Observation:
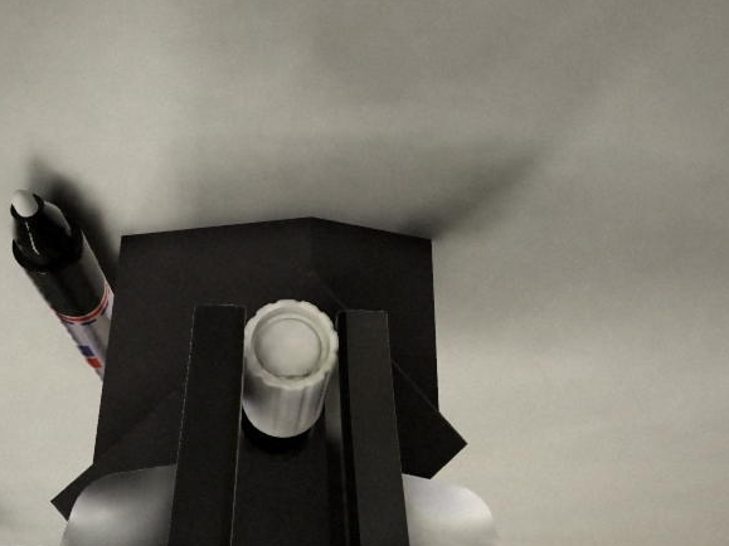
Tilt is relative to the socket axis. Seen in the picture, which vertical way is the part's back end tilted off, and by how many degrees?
Up, 16°
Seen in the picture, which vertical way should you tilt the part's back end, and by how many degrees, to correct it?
Down, 16°
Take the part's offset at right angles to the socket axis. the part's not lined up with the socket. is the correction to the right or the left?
to the left
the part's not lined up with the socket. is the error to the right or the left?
to the right
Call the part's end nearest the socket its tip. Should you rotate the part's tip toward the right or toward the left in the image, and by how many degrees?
Toward the right, 3°
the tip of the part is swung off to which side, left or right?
left
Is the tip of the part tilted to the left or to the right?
The tip is tilted to the left.
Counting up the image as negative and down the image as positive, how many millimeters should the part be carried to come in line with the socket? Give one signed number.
+4.6 mm
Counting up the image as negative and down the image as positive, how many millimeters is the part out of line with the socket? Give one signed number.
-4.6 mm
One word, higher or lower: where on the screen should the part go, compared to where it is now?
lower
